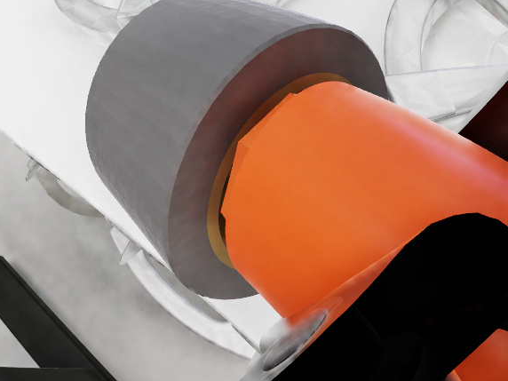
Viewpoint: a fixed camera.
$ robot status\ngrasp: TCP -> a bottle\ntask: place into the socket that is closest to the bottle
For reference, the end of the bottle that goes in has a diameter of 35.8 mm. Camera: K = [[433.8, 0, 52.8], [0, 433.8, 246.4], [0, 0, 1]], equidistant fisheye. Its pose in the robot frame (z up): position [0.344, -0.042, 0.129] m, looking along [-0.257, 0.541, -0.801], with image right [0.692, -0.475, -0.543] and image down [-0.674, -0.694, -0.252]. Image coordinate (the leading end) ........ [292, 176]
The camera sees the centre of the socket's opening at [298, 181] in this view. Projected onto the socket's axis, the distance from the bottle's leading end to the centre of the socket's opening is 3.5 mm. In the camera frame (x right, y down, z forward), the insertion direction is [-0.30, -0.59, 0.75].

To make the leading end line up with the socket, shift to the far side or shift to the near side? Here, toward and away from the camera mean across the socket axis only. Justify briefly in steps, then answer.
Leading end at [292, 176], socket at [298, 181]
Gap along the axis ≈ 3.5 mm
Pushed straight in, it lands at [278, 166]
Its miss has a component of 24.6 px to the near side
Scale that way ≈ 3.2 px/mm
Offset = 24.6 / 3.2 = 7.7 mm
Answer: Far side
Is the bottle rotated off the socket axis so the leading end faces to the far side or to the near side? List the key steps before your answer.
Leading end at [292, 176]
30 mm back along its center line: [432, 285]
If it were straight, that would be at [428, 295]
The difference has a component of 2.6 px to the near side
At about 1.47 px/mm, that's 2.6 / 1.47 = 1.8 mm
Its rear end leans asin(1.8 / 30) = 3° that way, so its leading end points to the far side
Answer: Far side
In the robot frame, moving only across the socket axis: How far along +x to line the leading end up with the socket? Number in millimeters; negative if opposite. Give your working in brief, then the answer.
Move toward the bottom of the picture ≈ -0.1 mm, along [-0.95, -0.09, -0.29]
Move to the far side ≈ 7.7 mm, along [0.30, -0.28, -0.91]
x: -0.1 × -0.95 + 7.7 × 0.3 = 2.4 mm
Answer: +2.4
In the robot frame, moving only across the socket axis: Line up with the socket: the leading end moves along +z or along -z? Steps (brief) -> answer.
Move toward the bottom of the picture ≈ -0.1 mm, along [-0.95, -0.09, -0.29]
Move to the far side ≈ 7.7 mm, along [0.30, -0.28, -0.91]
z: -0.1 × -0.29 + 7.7 × -0.91 = -7.0 mm
Answer: -z
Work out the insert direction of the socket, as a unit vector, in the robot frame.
[0.00, 0.96, -0.29]
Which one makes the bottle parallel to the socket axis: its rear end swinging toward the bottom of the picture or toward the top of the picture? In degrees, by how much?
3° down
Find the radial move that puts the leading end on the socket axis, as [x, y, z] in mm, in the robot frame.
[2.4, -2.1, -7.0]
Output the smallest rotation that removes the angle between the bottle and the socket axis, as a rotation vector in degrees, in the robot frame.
[4, 0, -1]
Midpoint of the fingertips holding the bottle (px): [397, 292]
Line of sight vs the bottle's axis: 52°
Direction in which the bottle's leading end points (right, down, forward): [-0.27, -0.54, 0.80]
